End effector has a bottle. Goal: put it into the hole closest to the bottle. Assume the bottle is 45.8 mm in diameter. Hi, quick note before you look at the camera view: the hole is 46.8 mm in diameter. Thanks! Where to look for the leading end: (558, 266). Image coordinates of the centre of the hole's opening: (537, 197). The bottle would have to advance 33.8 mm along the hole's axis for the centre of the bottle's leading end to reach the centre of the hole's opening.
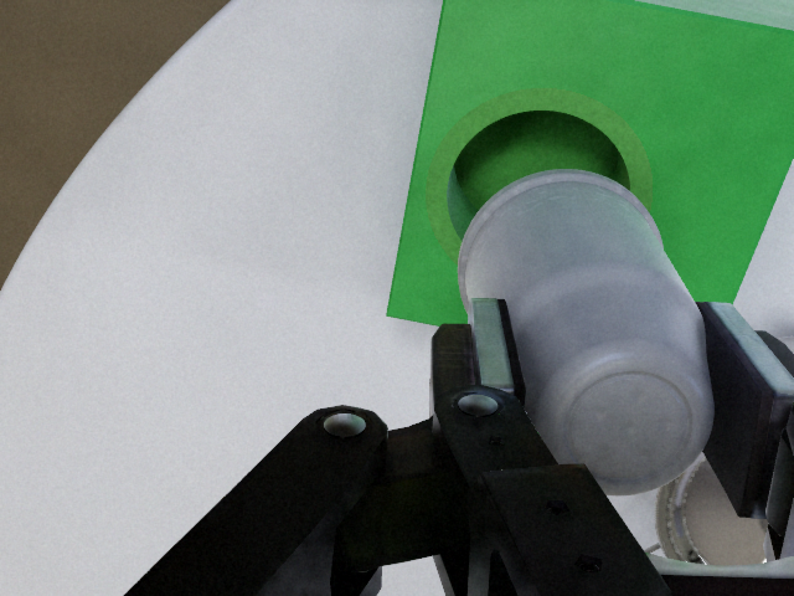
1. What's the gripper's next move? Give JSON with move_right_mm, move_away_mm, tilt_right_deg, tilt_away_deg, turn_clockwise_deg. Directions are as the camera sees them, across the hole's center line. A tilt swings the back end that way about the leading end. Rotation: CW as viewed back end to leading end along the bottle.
{"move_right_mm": -3.6, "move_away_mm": -2.1, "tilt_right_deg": -6, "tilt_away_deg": 7, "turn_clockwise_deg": 0}
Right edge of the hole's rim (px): (630, 189)
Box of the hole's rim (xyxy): [447, 110, 630, 277]
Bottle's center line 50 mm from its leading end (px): (600, 365)
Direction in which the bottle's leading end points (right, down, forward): [0.01, -0.38, 0.92]
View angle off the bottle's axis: 22°
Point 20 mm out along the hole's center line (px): (539, 232)
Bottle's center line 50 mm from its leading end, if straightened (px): (570, 398)
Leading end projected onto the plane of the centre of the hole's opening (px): (552, 204)
